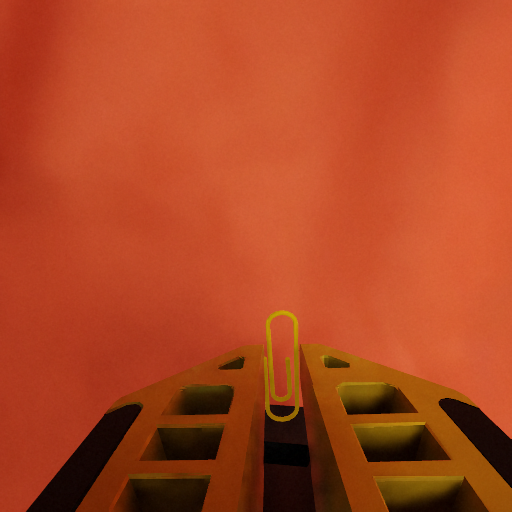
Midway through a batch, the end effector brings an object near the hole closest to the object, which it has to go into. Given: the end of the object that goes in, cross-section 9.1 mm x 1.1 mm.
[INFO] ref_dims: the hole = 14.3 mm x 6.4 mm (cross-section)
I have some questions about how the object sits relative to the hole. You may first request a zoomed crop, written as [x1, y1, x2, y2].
[210, 320, 380, 490]
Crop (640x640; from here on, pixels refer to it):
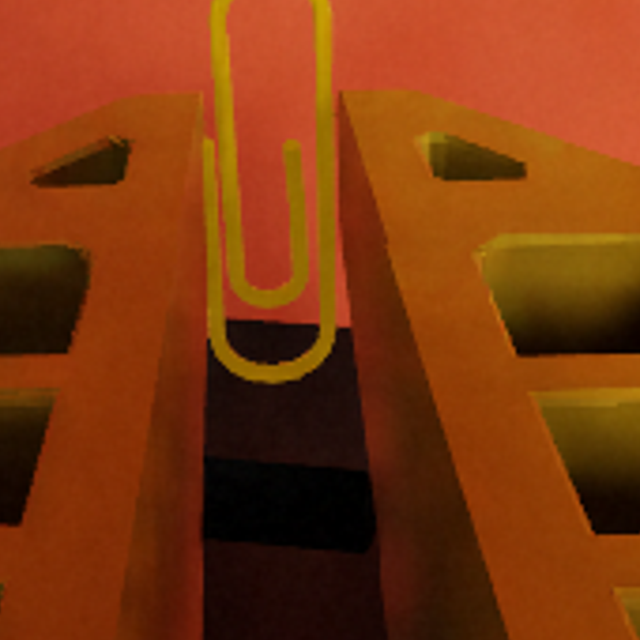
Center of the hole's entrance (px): (281, 503)
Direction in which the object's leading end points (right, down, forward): [0.07, 0.91, 0.41]
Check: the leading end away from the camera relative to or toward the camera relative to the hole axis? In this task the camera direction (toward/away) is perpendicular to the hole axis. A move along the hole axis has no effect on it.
Away
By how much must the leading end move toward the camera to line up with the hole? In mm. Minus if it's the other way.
1.9
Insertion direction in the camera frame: [0.07, 0.84, 0.53]
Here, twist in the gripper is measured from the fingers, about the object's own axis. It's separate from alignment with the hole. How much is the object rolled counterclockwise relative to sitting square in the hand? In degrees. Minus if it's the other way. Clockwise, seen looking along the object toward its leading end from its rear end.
2
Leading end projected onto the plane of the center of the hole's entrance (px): (280, 478)
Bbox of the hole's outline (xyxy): [181, 455, 378, 555]
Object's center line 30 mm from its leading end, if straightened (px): (258, 75)
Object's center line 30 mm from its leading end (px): (256, 31)
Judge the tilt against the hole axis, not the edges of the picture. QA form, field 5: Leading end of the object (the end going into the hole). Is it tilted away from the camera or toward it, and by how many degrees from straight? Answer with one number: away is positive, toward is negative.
-8°
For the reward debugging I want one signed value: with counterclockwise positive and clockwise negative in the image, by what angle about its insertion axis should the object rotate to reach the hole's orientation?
-9°
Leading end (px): (274, 379)
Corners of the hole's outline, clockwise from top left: (192, 455), (378, 471), (377, 555), (181, 536)
